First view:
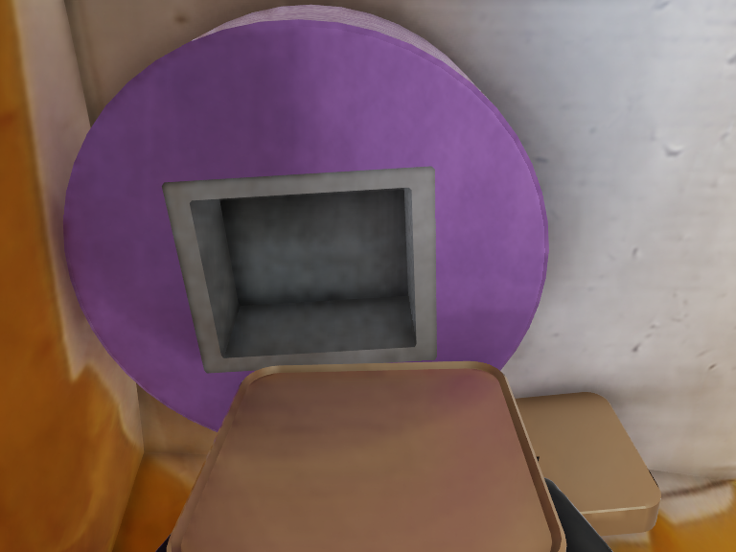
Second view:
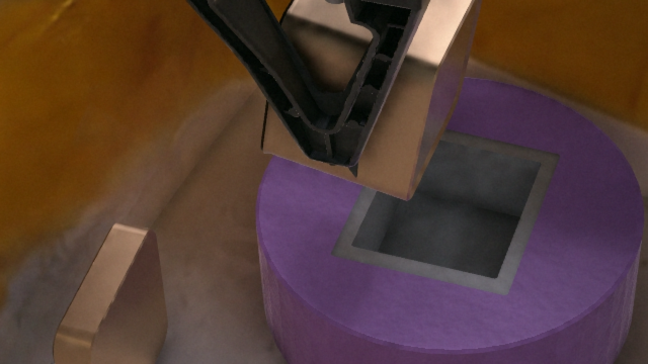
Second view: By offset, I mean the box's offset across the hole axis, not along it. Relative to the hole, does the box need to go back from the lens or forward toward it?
Back from the lens, 5.9 mm.
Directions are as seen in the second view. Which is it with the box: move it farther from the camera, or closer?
Move it farther from the camera, 5.9 mm.
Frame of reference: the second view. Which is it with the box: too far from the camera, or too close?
Too close to the camera, 5.9 mm.
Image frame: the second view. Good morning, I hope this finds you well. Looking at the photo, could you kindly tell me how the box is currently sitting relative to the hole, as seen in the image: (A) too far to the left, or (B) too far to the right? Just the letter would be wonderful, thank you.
A
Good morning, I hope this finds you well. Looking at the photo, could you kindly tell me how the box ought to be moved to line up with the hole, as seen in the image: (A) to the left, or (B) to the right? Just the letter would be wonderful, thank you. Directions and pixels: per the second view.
B
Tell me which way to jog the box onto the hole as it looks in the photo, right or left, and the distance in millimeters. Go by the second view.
Right, 23.4 millimeters
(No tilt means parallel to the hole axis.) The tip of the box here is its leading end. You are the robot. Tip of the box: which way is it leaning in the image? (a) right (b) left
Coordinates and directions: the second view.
b
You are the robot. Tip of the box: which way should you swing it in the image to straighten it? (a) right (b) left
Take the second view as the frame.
a
